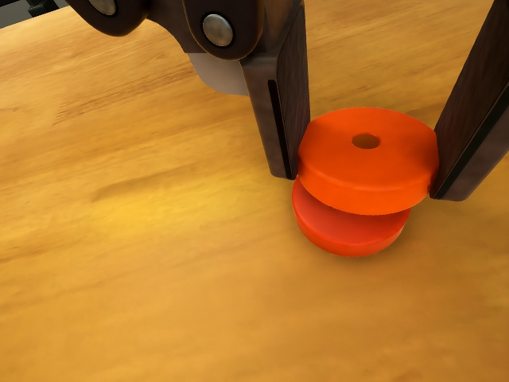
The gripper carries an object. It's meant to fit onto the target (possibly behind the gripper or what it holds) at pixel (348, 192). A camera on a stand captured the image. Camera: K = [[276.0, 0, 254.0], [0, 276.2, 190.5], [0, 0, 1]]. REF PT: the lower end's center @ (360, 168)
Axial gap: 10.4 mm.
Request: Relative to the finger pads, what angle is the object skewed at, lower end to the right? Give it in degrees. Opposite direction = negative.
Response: 0
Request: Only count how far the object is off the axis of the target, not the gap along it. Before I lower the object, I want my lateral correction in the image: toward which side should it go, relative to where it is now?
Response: The left.
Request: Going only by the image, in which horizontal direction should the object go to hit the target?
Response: Leftward
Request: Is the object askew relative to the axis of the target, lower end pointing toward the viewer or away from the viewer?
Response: toward
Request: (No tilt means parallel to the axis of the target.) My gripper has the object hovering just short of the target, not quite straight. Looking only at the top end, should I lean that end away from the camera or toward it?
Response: Toward the camera.
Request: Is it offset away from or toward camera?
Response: Away
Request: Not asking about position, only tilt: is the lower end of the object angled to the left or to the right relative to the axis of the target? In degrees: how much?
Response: 0°
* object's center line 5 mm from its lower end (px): (363, 154)
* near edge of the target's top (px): (339, 244)
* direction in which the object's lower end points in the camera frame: [0.13, 0.70, 0.70]
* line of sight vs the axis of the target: 34°
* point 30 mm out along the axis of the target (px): (358, 119)
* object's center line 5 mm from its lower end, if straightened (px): (362, 156)
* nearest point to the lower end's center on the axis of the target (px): (351, 171)
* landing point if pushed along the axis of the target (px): (357, 188)
